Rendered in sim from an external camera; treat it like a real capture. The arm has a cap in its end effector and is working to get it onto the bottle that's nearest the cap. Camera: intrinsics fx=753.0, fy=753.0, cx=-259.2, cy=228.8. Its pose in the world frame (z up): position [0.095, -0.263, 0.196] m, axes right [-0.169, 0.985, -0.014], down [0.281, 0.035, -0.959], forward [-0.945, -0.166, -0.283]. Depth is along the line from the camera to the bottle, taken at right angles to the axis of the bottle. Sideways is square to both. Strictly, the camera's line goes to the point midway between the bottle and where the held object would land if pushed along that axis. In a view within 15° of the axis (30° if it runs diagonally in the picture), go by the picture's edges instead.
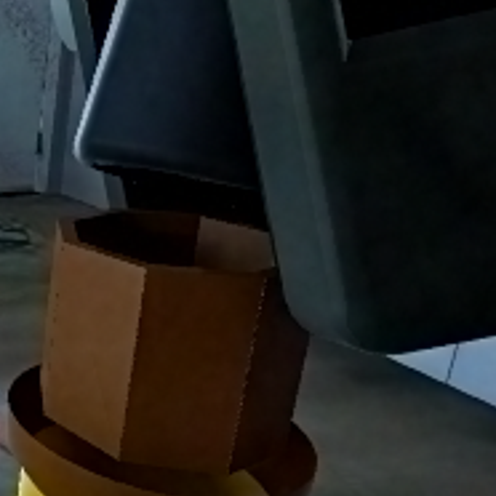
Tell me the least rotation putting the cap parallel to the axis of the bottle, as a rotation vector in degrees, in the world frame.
[13, 12, 0]
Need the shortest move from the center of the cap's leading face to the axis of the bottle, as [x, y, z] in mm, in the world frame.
[0.0, -2.9, 0.0]
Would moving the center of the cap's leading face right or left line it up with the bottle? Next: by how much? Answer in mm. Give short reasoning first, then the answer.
Lower end at (220, 195), bottle at (178, 237)
Gap along the axis ≈ 4.2 mm
Pushed straight on, it lands at (213, 239)
Its miss has a component of 34.2 px right
Scale that way ≈ 12.55 px/mm
Offset = 34.2 / 12.55 = 2.7 mm
Answer: left, 2.7 mm
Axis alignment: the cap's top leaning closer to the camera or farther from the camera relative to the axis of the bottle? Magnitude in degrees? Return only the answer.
farther, 16°
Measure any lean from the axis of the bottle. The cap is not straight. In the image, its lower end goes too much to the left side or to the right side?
left
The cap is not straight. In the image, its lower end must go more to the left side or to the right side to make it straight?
right
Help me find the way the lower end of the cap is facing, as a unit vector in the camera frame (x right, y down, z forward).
[-0.25, 0.96, 0.11]
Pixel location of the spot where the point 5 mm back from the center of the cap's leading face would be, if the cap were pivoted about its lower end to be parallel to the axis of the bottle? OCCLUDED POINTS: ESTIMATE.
(229, 140)
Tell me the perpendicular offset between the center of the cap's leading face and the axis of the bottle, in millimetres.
2.9 mm
